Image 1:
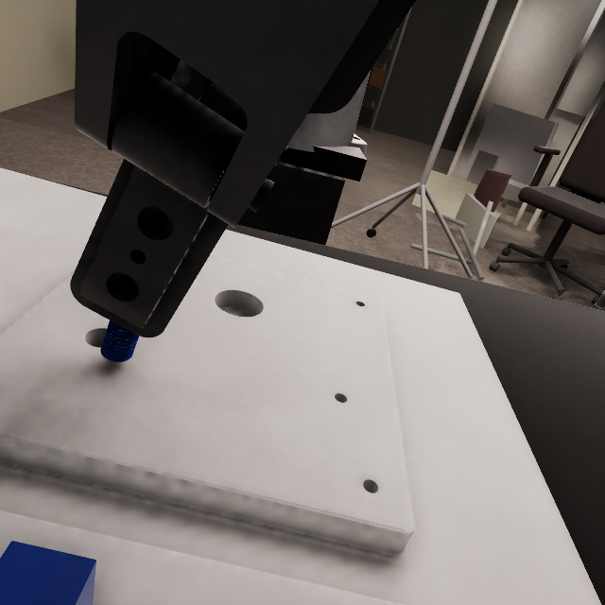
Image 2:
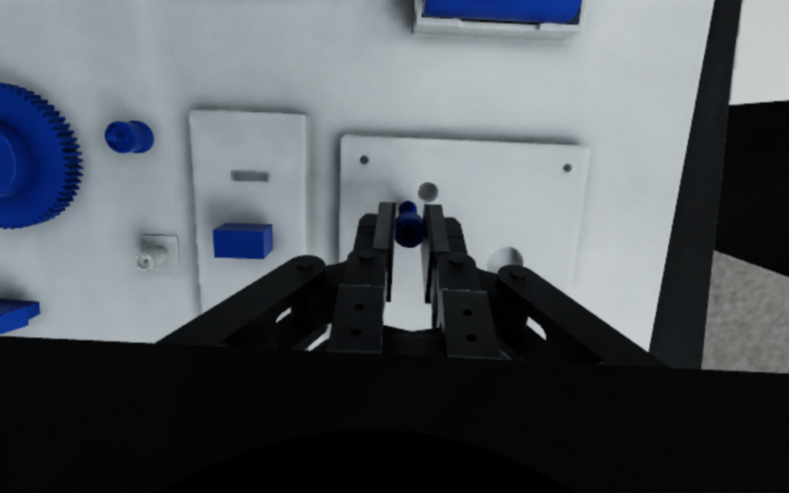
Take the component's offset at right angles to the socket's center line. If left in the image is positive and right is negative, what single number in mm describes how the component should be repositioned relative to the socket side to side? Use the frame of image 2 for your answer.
-9.2 mm
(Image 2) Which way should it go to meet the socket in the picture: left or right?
Right
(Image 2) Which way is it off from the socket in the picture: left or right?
Left
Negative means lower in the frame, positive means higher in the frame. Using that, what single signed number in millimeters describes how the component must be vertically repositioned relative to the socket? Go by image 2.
+7.2 mm
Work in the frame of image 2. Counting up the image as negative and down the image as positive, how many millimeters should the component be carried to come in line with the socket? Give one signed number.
-7.2 mm
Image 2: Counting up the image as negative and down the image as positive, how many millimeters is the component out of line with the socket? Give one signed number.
+7.2 mm
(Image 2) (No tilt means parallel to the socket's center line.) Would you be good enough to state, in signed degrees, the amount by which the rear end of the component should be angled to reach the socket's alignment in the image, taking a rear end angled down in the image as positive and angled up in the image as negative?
-10.1°
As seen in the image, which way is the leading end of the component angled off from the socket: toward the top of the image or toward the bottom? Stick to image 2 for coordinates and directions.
top
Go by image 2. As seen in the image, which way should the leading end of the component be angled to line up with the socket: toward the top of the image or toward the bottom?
bottom
